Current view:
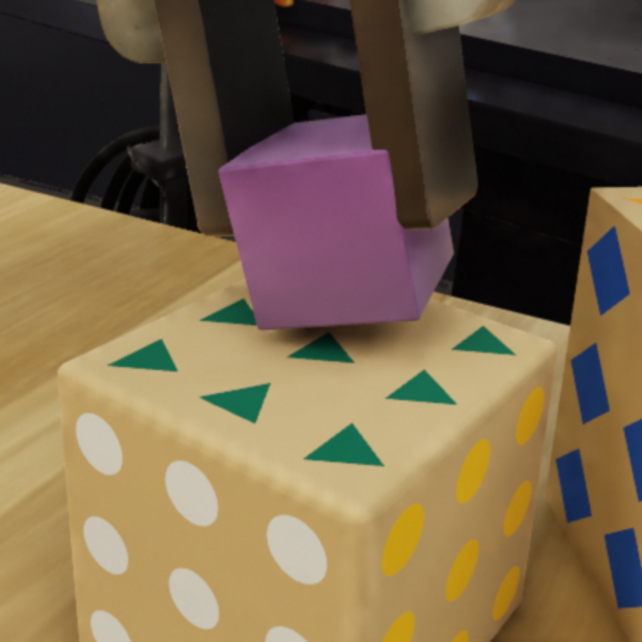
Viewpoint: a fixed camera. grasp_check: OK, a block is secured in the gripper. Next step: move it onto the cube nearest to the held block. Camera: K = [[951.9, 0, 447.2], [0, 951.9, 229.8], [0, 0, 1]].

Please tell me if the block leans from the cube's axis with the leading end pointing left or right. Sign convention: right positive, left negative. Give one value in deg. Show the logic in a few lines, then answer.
Leading end at [361, 290]
20 mm back along its center line: [336, 169]
If it were straight, that would be at [368, 170]
The difference has a component of 31.9 px left
At about 6.71 px/mm, that's 31.9 / 6.71 = 4.8 mm
Its rear end leans asin(4.8 / 20) = 14° that way, so its leading end points right
Answer: 14
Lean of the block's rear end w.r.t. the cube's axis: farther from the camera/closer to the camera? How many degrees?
farther, 4°
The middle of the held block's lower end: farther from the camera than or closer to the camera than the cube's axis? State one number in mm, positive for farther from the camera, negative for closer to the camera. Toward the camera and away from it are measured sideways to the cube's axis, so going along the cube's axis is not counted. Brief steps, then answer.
Leading end at [361, 290], cube at [323, 350]
Gap along the axis ≈ 5.3 mm
Pushed straight on, it lands at [360, 320]
Its miss has a component of 30.7 px farther from the camera
Scale that way ≈ 3.14 px/mm
Offset = 30.7 / 3.14 = 9.8 mm
Answer: 9.8
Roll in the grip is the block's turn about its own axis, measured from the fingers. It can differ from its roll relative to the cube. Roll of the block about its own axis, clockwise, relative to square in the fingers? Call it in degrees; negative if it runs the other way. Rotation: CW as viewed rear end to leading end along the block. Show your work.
Across its leading end, its midline runs from [287, 296] to [438, 285]
Square in the fingers, that would run from [292, 291] to [435, 289]
So it's rolled about 8° counterclockwise
Answer: -8
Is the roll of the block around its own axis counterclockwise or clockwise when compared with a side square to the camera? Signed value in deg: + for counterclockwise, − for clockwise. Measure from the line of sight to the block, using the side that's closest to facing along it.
-21
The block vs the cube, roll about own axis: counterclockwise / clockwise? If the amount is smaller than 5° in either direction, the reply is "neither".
counterclockwise
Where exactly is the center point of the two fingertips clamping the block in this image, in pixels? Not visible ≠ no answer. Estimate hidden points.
[344, 209]
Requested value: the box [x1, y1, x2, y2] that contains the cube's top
[52, 248, 561, 515]
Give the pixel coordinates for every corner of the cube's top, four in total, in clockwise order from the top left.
[52, 362], [299, 248], [561, 339], [362, 515]
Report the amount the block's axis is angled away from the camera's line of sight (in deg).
69°
